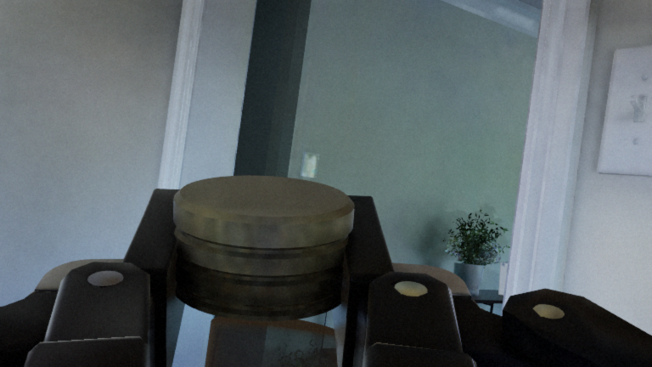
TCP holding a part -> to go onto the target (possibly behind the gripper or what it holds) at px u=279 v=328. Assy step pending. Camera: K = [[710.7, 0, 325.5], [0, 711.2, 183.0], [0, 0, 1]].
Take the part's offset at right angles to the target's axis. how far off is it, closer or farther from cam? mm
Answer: closer, 3.8 mm
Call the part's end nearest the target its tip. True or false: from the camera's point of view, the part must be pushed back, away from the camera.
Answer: True
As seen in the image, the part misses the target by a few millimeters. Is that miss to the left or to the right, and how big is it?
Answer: To the left, 4.3 mm
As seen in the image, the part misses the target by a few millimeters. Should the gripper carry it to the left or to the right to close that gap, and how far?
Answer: To the right, 4.3 mm
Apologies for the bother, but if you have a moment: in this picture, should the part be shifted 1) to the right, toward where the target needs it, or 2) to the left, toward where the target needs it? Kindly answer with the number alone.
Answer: 1
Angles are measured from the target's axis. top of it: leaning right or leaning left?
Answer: left
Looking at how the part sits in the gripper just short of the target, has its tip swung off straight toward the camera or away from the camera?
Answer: Its tip has swung 13.3° away from the camera.
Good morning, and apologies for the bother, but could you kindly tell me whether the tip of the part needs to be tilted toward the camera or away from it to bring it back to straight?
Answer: Toward
